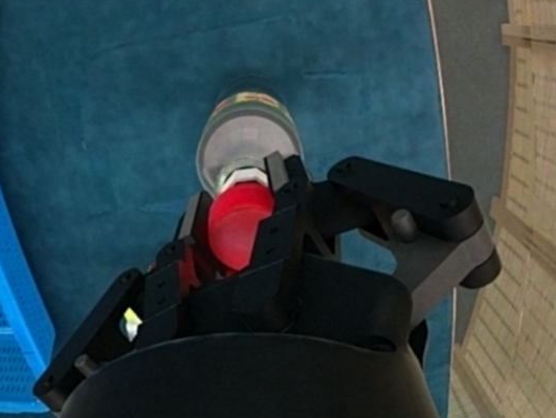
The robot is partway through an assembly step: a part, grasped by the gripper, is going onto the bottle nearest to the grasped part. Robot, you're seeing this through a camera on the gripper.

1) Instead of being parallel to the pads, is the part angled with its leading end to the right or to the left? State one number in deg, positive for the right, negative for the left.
0.1
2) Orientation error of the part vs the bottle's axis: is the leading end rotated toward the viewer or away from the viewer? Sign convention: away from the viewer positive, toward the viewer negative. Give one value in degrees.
-5.6
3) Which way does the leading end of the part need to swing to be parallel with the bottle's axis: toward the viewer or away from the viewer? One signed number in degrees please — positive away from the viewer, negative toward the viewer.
5.6
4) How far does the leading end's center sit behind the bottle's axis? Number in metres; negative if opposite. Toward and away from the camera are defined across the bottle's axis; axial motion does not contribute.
-0.0048
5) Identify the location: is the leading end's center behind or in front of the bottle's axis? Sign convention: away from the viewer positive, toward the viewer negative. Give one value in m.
-0.0048
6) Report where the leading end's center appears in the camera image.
[249, 218]
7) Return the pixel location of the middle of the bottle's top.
[249, 202]
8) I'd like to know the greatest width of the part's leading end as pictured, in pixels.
80 px
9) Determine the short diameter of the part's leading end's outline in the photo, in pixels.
69 px
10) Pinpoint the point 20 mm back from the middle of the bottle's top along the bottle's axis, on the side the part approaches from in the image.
[248, 220]
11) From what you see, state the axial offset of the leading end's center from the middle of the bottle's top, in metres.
0.0289 m
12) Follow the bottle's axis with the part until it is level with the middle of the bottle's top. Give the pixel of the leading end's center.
[249, 192]
